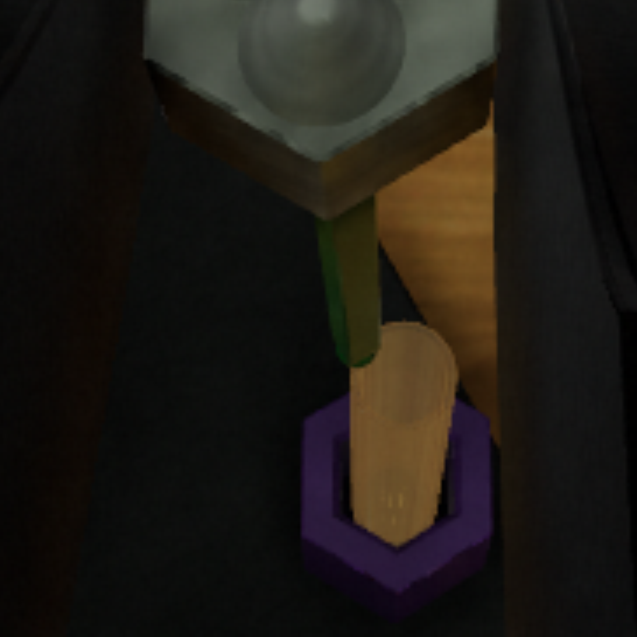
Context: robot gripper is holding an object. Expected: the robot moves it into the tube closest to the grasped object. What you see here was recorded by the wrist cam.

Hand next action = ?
Tilt the object's upper end 6° toward the top of the picture, pivoting on its lower end. Shift the object 5.4 mm to the right and 3.2 mm toward the top of the picture. Then guide it straight in.
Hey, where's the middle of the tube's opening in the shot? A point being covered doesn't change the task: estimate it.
[403, 375]
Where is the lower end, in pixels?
[357, 348]
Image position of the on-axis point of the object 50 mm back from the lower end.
[349, 264]
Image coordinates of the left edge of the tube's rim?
[358, 374]
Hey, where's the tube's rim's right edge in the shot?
[448, 375]
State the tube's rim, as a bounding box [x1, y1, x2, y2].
[358, 329, 448, 422]
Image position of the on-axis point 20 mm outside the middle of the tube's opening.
[407, 328]
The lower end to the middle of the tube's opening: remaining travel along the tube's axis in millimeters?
Hard to tell from nearly end-on: about 12 to 41 mm. A side view would settle it.
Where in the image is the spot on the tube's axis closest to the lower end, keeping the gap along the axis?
[407, 319]
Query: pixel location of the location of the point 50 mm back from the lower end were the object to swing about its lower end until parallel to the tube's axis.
[358, 200]
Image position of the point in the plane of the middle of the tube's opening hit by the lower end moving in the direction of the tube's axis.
[356, 402]
